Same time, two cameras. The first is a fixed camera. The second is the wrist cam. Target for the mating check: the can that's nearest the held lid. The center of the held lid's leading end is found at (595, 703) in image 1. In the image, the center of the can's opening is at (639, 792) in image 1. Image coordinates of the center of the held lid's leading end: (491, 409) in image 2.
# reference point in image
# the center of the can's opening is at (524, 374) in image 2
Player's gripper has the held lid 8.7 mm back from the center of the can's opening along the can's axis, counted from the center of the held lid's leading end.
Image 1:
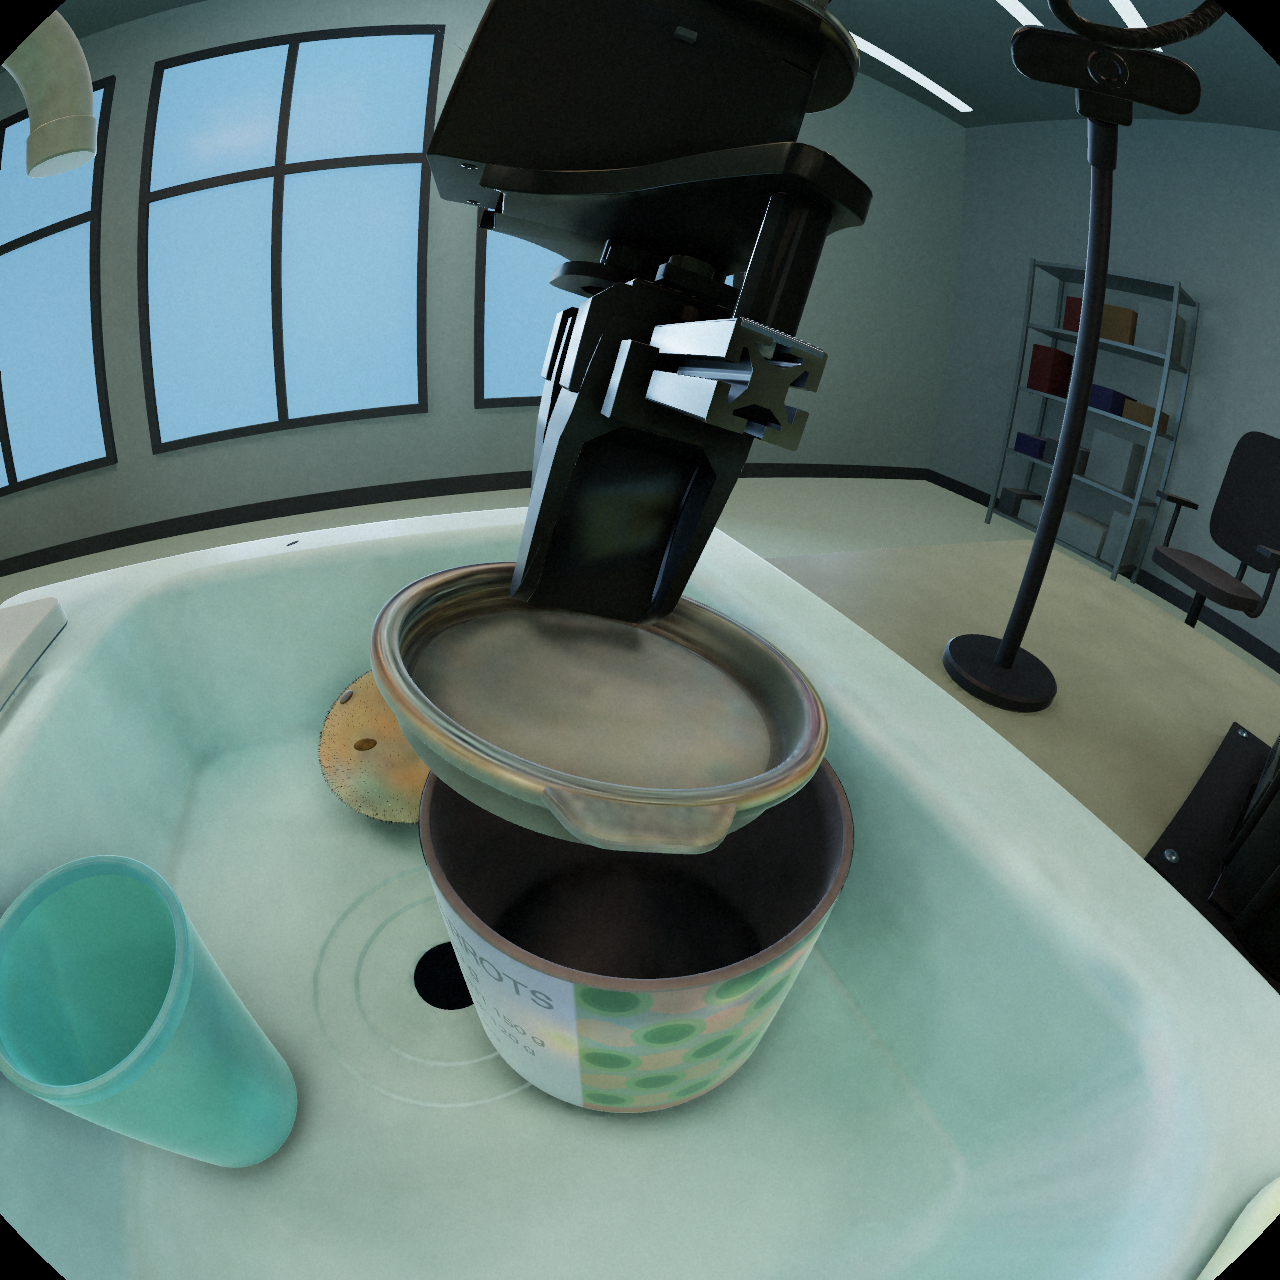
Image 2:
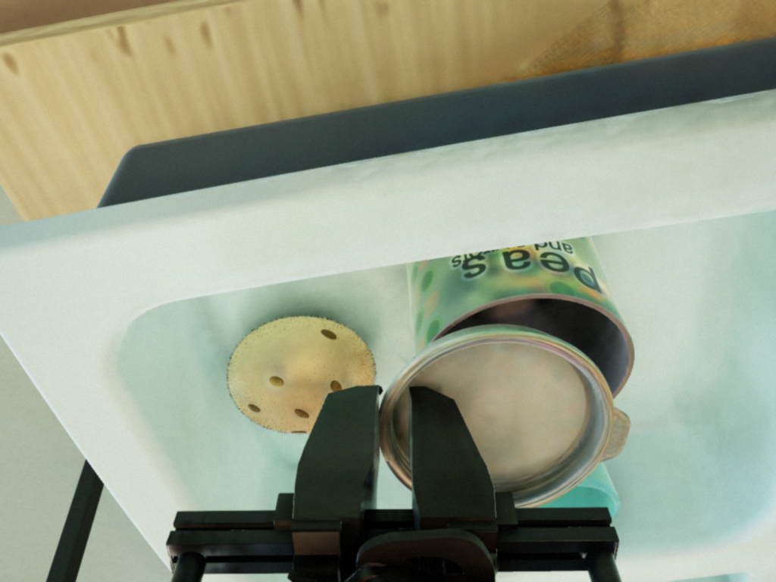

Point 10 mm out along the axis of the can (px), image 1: (643, 738)
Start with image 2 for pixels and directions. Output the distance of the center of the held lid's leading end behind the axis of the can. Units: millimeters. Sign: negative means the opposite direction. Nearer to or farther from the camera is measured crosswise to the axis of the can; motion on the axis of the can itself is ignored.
2
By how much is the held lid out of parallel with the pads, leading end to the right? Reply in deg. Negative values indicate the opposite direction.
-0.3
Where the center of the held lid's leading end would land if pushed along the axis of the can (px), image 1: (594, 748)
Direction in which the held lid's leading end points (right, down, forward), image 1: [-0.25, 0.88, 0.41]
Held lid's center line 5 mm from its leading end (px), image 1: (603, 674)
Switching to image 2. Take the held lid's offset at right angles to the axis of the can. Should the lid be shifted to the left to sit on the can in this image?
No
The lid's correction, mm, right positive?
11 mm
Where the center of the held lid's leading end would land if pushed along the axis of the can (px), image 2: (487, 386)
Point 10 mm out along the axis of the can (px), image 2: (531, 401)
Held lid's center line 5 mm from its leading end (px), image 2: (493, 421)
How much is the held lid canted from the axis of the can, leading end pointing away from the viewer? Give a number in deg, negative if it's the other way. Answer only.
12.1
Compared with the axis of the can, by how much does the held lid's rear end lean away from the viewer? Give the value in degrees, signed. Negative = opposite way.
-12.1
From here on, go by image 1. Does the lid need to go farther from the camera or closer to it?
Closer to the camera, by 9 mm.
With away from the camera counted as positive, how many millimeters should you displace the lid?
-9 mm
